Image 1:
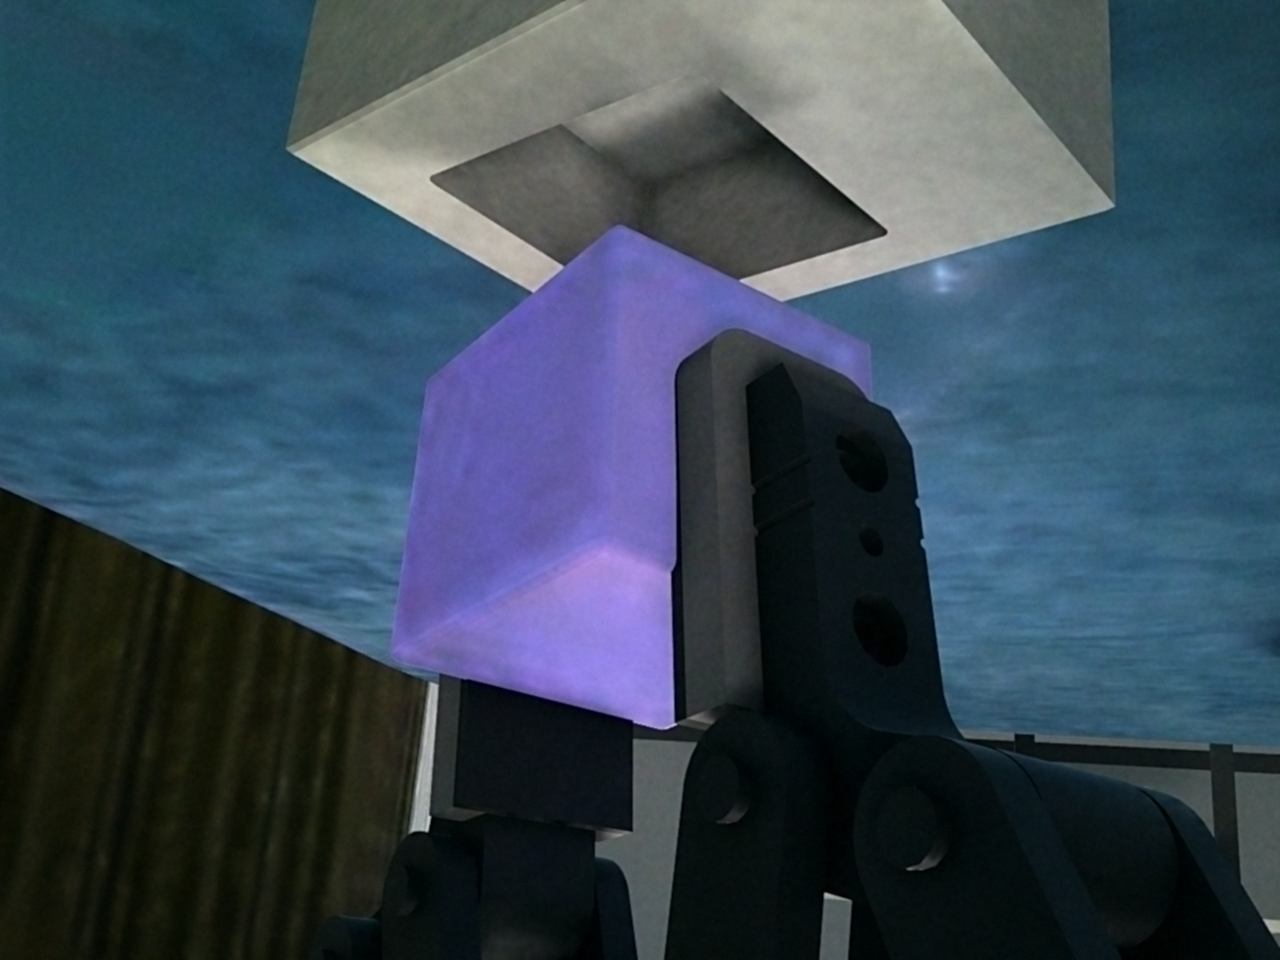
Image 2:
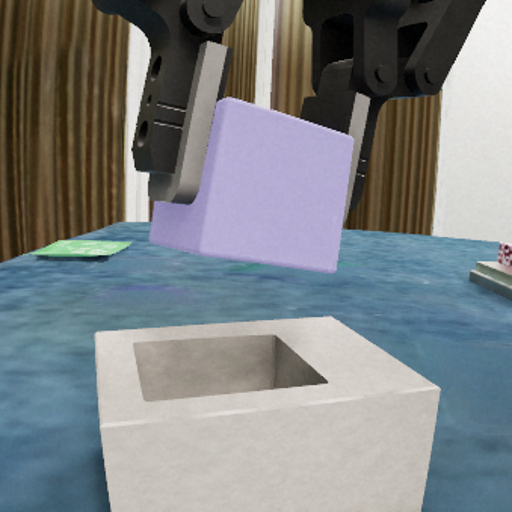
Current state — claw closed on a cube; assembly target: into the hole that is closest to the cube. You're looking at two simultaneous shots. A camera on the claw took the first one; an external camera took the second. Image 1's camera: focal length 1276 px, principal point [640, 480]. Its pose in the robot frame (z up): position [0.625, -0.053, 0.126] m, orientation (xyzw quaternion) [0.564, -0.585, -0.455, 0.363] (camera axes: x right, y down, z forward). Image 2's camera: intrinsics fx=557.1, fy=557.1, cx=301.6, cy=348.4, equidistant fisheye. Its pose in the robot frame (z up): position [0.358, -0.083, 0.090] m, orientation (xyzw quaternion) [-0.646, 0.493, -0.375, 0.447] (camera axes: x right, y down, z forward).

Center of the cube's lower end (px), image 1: [641, 361]
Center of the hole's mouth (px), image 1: [657, 207]
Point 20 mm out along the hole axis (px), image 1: [643, 349]
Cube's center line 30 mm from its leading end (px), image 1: [638, 603]
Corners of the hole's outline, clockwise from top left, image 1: [422, 181], [690, 60], [891, 234], [635, 311]
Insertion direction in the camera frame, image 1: [0.09, -0.94, 0.32]
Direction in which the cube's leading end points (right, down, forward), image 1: [0.01, -0.88, 0.48]
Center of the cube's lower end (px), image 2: [237, 257]
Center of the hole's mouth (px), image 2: [219, 361]
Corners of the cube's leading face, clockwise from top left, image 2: [145, 242], [263, 258], [337, 274], [200, 256]
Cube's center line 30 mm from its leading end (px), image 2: [256, 143]
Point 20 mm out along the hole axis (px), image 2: [219, 284]
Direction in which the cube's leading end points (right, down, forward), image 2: [-0.17, 0.97, 0.18]
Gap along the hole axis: 26 mm
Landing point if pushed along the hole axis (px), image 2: [235, 351]
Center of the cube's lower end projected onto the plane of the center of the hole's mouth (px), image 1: [660, 168]
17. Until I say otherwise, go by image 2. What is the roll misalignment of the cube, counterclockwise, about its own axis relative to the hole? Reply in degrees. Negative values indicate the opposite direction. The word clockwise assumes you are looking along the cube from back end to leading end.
14
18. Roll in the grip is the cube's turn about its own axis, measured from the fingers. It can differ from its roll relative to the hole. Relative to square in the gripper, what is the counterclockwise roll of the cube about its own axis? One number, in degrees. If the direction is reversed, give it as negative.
1
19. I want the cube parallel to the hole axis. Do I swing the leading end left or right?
Right
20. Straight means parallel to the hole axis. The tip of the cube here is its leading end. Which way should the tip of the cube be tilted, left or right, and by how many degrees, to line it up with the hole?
Right, 8 degrees
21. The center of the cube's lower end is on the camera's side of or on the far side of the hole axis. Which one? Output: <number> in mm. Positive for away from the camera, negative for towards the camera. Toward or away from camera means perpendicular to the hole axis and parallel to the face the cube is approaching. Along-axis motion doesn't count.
8
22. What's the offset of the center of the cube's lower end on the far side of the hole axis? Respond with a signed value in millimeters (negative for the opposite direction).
8
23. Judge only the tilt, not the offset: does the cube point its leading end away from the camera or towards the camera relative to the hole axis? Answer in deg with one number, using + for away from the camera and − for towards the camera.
-7
